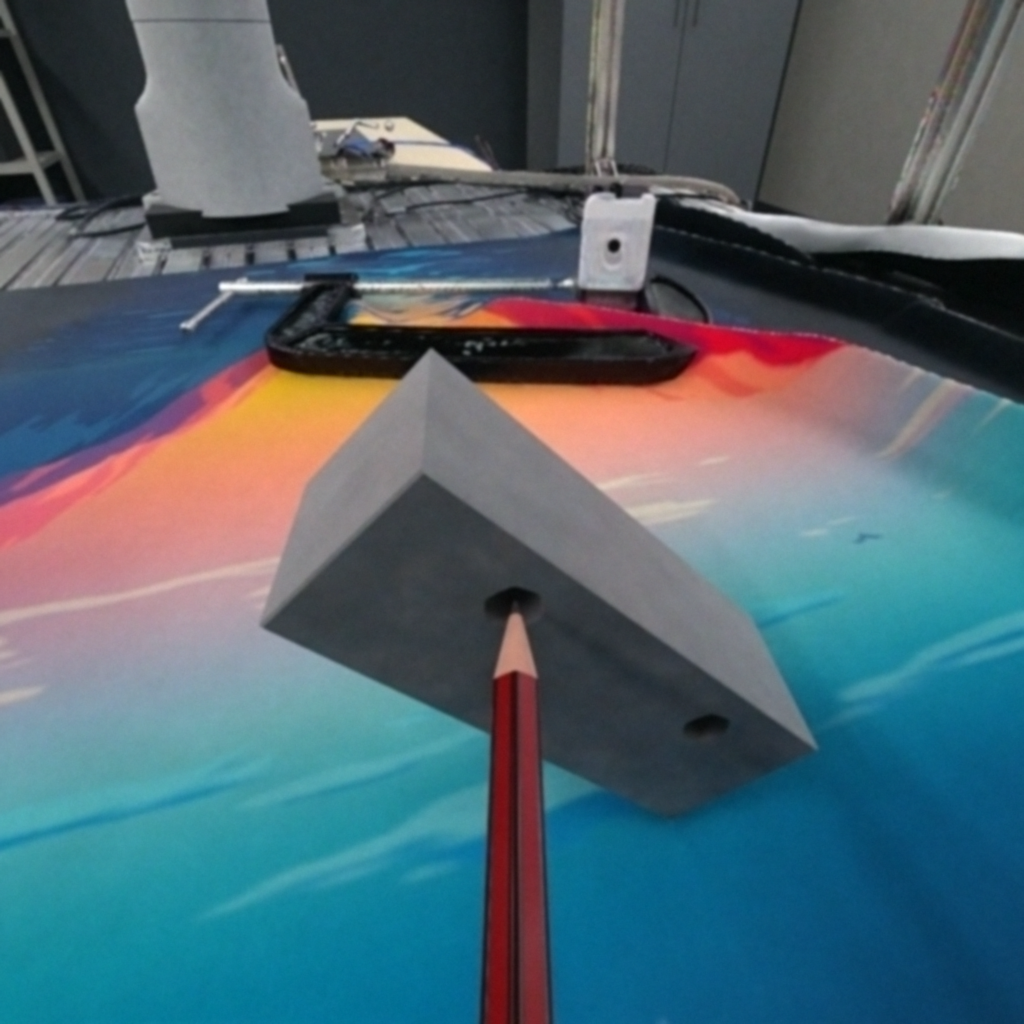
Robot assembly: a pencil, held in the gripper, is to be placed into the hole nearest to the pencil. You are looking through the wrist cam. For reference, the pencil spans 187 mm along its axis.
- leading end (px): (515, 601)
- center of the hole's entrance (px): (513, 609)
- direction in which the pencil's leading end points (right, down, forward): [0.00, -0.53, 0.85]
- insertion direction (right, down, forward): [-0.07, -0.62, 0.78]
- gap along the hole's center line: 2.1 mm
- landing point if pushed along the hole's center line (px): (514, 592)
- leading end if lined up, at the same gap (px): (514, 617)
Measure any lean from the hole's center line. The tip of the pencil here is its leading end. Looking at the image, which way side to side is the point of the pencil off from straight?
Right
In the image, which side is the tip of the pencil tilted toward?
Right
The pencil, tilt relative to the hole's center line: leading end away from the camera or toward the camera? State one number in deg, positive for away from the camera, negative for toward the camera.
7
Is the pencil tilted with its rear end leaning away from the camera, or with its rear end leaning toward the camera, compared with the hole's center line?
toward
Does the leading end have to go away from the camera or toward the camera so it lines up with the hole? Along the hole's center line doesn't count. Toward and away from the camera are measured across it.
away
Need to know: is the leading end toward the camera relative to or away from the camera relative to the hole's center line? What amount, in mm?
4.1 mm toward
